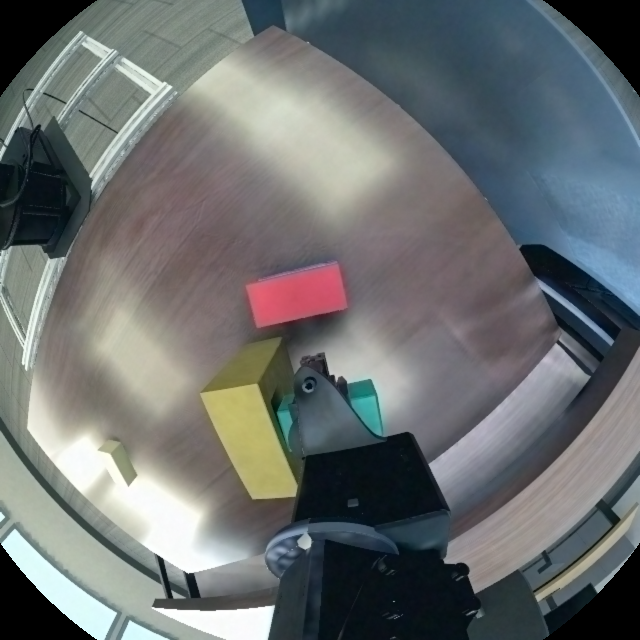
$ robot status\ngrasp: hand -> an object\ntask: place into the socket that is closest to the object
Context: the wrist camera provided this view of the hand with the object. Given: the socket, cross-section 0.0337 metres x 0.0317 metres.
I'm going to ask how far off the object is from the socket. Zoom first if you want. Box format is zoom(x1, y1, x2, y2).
zoom(240, 330, 410, 500)
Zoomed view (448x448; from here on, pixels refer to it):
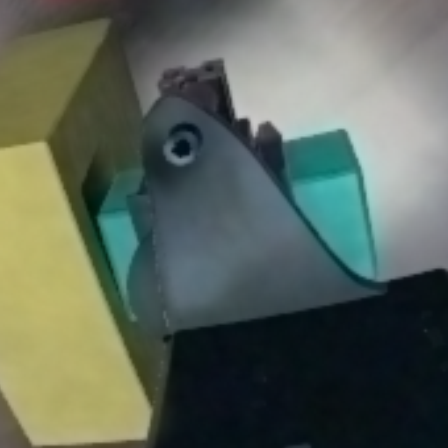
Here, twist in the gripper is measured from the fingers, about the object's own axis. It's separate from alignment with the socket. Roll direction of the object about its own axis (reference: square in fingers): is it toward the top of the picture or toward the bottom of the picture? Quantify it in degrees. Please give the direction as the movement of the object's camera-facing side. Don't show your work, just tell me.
up, 1°
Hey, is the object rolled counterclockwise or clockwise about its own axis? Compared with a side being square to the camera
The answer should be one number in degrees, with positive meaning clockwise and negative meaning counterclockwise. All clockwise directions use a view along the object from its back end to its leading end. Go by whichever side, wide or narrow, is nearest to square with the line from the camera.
-26
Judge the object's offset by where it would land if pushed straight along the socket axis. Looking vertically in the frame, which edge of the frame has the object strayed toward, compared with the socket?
The bottom edge
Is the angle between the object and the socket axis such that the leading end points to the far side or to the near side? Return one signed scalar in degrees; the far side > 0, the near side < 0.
0
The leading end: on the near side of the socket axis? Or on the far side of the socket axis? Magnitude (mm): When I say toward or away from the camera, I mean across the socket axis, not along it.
Can't tell exactly from this view: somewhere between 4.0 mm to the near side and 7.0 mm to the far side. I'd look again from closer, or from another side.
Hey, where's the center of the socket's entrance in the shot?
(112, 216)
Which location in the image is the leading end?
(121, 244)
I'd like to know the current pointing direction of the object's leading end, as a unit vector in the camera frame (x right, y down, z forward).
[-0.97, 0.21, 0.08]
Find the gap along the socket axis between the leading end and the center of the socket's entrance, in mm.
1.0 mm
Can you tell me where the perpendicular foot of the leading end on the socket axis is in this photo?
(116, 215)
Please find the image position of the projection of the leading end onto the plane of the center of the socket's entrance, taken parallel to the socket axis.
(117, 245)
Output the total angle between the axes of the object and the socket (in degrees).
1°
